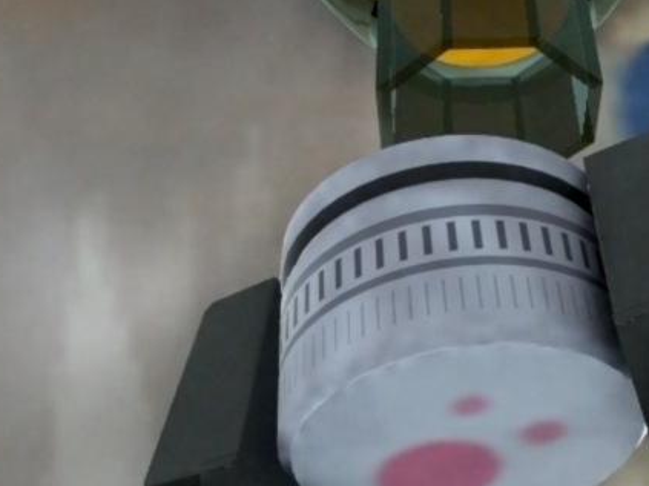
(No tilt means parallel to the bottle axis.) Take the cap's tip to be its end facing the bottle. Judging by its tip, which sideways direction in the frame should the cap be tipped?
Right

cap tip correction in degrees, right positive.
4

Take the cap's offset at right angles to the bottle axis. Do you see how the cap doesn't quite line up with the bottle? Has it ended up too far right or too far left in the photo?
It's ended up too far left.

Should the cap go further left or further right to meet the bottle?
right

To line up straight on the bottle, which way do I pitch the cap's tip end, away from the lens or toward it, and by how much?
Toward the lens, 5°

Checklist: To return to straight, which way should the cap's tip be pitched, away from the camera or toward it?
The tip should be pitched 5° toward the camera.
